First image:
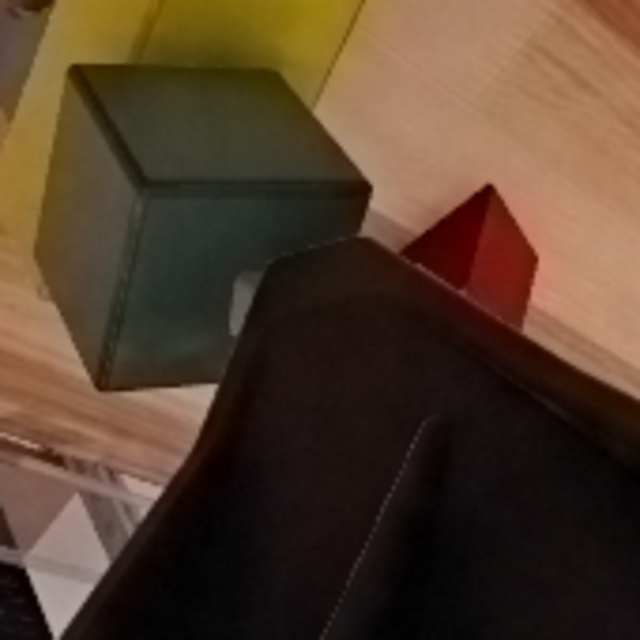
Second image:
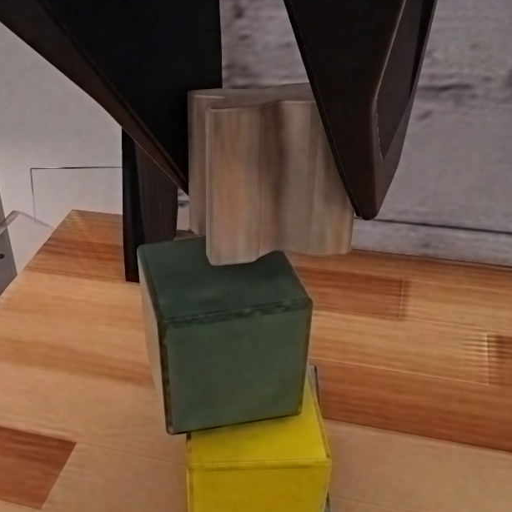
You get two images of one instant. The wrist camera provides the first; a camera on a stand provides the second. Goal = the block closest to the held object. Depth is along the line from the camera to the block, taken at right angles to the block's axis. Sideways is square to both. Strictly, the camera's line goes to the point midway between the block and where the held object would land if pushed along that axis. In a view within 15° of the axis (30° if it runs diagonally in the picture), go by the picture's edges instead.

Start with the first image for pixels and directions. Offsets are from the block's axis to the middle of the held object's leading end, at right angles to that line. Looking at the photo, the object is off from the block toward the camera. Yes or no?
No

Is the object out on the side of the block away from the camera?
Yes

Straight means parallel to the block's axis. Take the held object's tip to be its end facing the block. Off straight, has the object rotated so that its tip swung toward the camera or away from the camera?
Away from the camera

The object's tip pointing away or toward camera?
away

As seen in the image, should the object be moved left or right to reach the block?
Left

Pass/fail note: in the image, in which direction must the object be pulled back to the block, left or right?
Left

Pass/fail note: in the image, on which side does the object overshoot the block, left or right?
Right

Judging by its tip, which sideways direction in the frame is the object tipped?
Left
